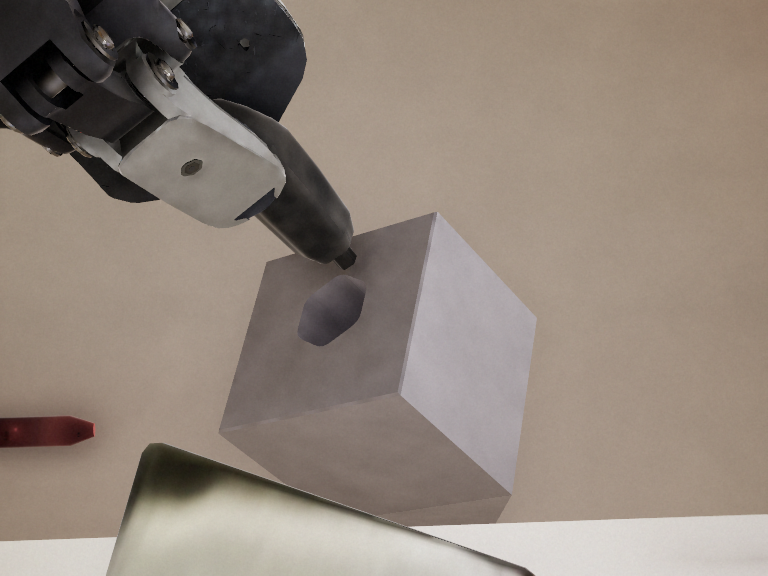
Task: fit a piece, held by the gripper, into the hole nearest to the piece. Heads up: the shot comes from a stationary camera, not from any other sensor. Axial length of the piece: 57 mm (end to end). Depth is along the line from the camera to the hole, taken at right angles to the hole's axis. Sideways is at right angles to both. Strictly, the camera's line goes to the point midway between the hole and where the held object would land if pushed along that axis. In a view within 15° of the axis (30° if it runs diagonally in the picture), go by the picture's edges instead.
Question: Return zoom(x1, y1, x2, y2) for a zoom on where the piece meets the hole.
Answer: zoom(250, 150, 480, 380)
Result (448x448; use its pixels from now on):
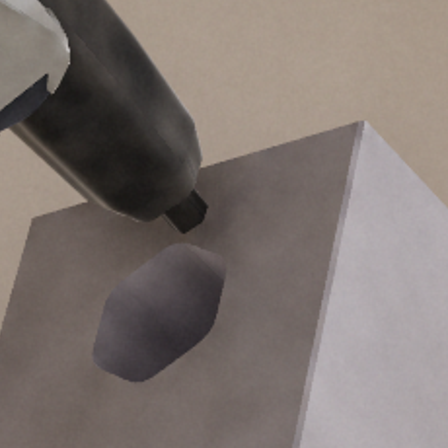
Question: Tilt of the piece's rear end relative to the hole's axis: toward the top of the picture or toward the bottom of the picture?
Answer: up
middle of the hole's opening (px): x=158, y=311
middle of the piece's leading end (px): x=189, y=216
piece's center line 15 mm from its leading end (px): x=124, y=142
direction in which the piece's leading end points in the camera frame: [0.52, 0.60, 0.61]
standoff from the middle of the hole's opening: 2.7 mm
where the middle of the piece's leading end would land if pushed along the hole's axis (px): x=202, y=228
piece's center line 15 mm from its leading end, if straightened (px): x=118, y=147
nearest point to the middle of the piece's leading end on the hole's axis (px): x=145, y=299
